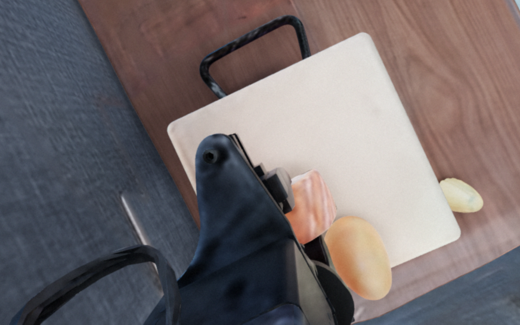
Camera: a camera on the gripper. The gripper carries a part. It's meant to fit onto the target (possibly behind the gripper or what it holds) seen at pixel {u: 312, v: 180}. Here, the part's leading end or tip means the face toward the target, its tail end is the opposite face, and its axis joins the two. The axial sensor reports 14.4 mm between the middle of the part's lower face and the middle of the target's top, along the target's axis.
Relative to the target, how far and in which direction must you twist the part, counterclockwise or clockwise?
Twist it 2.8° clockwise.

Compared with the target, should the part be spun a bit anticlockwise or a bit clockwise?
clockwise

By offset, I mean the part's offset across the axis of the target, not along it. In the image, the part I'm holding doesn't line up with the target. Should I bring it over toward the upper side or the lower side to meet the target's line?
upper

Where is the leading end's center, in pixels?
x=290, y=206

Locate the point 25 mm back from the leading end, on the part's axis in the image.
x=290, y=222

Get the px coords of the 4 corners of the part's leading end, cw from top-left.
x=240, y=204, x=317, y=165, x=339, y=209, x=263, y=247

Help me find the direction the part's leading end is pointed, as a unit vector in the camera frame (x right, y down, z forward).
[0.04, -0.02, 1.00]

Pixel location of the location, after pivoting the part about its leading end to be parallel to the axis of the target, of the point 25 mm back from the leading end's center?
x=290, y=221

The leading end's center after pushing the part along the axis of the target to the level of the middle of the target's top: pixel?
x=289, y=200
